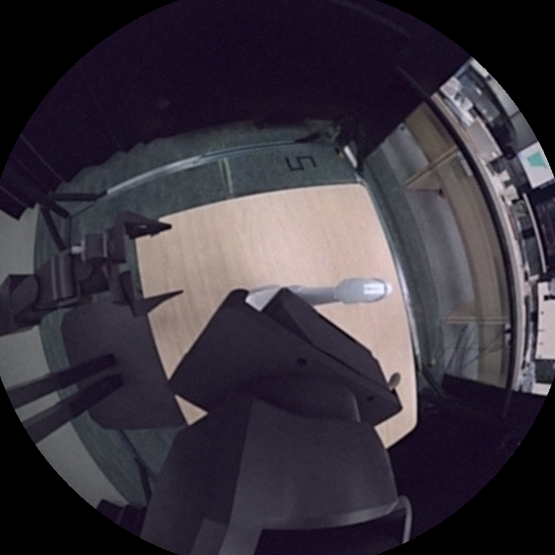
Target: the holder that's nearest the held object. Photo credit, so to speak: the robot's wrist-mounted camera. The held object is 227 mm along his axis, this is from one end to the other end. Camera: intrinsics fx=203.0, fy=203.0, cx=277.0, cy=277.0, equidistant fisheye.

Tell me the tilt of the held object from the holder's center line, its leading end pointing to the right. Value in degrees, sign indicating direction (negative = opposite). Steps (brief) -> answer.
Leading end at (262, 300)
50 mm back along its center line: (272, 300)
If it were straight, that would be at (267, 300)
The difference has a component of 4.2 px to the right
At about 0.83 px/mm, that's 4.2 / 0.83 = 5.1 mm
Its tail end leans asin(5.1 / 50) = 6° that way, so its leading end points to the left
Answer: -6
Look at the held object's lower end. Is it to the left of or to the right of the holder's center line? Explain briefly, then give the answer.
Leading end at (262, 300), holder at (264, 300)
Gap along the axis ≈ 2.9 mm
Pushed straight in, it lands at (262, 301)
Its miss has a component of 1.8 px to the left
Scale that way ≈ 0.69 px/mm
Offset = 1.8 / 0.69 = 2.6 mm
Answer: left
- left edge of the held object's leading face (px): (254, 300)
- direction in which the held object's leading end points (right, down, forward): [-0.29, 0.13, 0.95]
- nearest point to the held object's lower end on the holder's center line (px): (264, 300)
